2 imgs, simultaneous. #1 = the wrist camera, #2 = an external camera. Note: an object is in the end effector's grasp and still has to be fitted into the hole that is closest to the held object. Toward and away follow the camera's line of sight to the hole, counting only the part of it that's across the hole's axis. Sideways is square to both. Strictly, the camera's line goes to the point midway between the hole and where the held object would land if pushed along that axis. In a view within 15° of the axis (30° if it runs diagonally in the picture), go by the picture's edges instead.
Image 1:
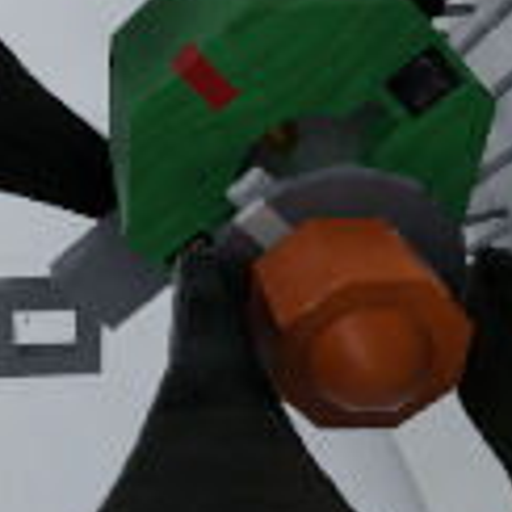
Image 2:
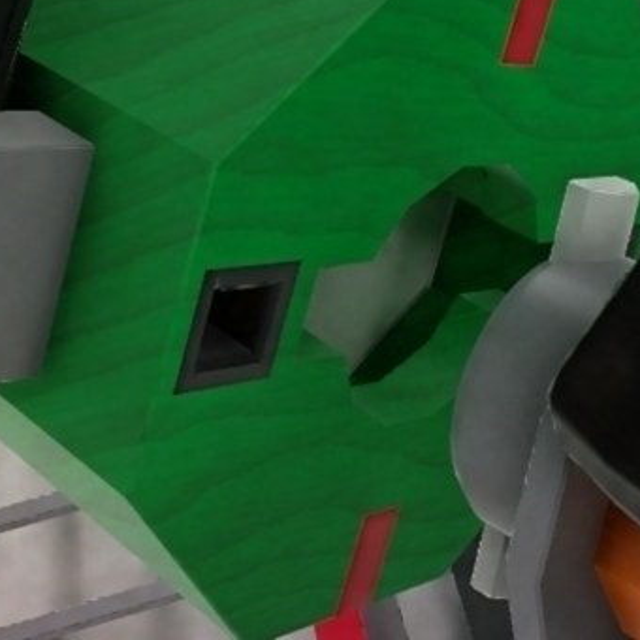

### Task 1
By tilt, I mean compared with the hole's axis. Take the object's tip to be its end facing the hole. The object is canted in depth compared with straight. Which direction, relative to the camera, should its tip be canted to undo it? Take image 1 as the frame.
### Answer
Toward the camera

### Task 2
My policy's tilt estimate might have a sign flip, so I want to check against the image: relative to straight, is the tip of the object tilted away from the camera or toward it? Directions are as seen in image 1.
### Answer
The tip is tilted away from the camera.

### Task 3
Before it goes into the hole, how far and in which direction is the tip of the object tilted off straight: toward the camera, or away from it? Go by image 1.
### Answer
4° away from the camera

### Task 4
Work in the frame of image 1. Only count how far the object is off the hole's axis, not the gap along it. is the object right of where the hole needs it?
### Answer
no

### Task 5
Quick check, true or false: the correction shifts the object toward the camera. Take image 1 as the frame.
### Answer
True
